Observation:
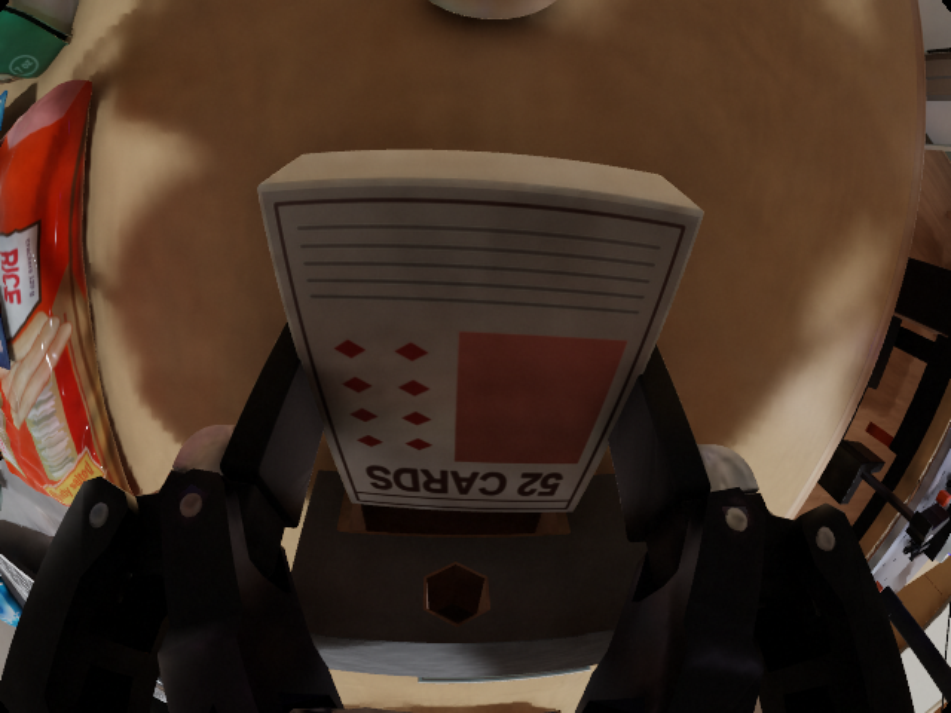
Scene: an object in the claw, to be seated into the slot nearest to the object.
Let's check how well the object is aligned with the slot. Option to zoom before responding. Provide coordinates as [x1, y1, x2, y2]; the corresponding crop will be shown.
[90, 0, 660, 570]
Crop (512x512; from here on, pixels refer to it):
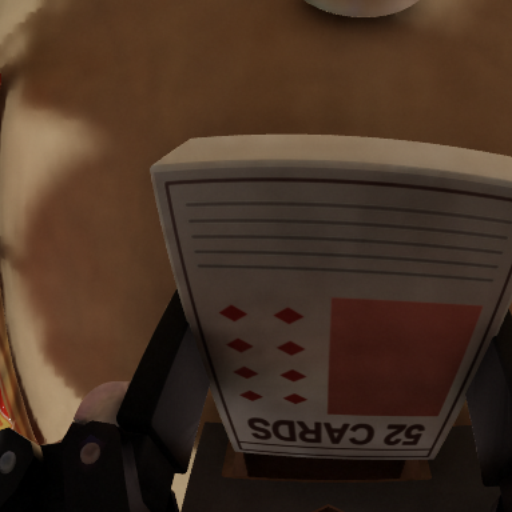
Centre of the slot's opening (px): (327, 457)
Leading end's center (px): (335, 435)
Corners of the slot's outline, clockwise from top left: (239, 433), (412, 437), (422, 477), (231, 475)
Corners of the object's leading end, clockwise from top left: (243, 406), (428, 414), (435, 460), (233, 452)
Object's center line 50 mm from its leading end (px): (342, 324)
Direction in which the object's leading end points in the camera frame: [-0.05, 0.74, 0.67]
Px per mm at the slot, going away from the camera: 2.2
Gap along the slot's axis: 13.1 mm
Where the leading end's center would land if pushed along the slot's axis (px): (333, 457)
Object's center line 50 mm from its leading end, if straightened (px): (346, 304)
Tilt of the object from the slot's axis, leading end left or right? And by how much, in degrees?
Right, 1°
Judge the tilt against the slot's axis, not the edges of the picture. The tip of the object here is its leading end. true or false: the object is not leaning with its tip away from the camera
false
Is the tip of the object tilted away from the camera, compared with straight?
Yes
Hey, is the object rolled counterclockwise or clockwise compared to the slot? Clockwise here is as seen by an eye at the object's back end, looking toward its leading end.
Clockwise
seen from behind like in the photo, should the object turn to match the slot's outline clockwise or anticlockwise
anticlockwise
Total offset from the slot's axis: 2.2 mm
